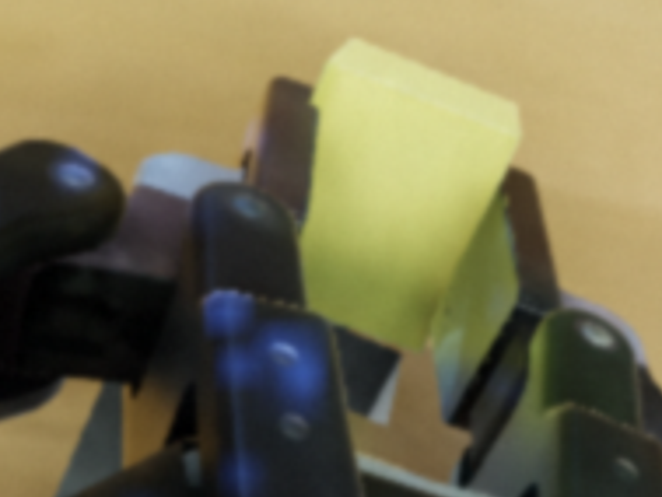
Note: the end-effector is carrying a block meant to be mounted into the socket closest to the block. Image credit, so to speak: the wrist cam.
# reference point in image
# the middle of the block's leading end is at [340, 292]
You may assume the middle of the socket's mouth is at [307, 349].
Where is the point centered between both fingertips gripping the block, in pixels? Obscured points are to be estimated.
[378, 181]
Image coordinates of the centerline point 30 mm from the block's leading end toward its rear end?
[420, 106]
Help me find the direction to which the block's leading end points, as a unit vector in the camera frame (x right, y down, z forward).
[-0.39, 0.87, 0.32]
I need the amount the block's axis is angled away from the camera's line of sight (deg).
72°
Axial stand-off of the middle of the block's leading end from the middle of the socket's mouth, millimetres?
11 mm
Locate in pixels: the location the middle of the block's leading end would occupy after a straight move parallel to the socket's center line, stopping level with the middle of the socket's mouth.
[308, 354]
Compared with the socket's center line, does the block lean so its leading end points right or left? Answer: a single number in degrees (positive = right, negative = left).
4
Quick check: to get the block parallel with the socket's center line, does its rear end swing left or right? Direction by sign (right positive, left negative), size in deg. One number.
4
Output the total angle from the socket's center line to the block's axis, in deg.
4°
